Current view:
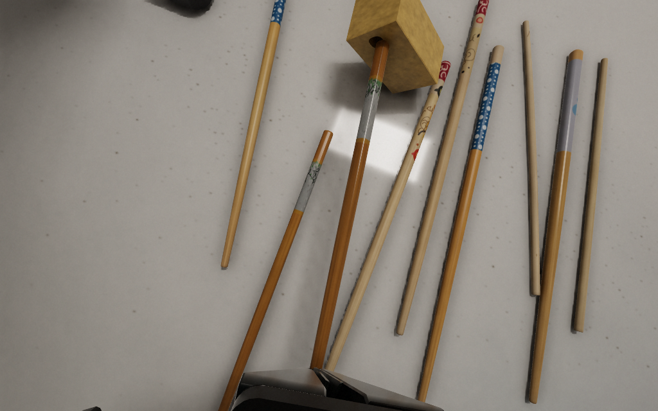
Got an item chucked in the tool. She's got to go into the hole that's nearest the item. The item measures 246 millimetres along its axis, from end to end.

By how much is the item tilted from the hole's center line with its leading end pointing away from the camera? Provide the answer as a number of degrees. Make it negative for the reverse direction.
-1
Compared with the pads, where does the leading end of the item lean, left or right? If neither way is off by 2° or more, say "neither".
neither
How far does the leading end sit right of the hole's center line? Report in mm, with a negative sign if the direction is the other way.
3.5
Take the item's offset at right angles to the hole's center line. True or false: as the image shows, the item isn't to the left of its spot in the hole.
True
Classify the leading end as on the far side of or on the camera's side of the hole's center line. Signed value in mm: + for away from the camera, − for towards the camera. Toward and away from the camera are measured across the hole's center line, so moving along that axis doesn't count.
-0.4
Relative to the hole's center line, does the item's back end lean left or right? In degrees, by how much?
0°
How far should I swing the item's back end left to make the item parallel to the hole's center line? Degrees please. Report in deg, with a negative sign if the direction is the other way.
0
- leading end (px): [383, 43]
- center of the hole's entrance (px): [376, 42]
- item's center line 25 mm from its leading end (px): [374, 85]
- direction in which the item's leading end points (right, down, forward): [0.21, -0.97, 0.13]
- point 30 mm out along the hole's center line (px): [365, 92]
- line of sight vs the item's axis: 52°
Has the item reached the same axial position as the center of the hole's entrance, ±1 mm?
yes
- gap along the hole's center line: 0.5 mm
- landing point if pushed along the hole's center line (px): [383, 43]
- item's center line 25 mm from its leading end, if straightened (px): [374, 85]
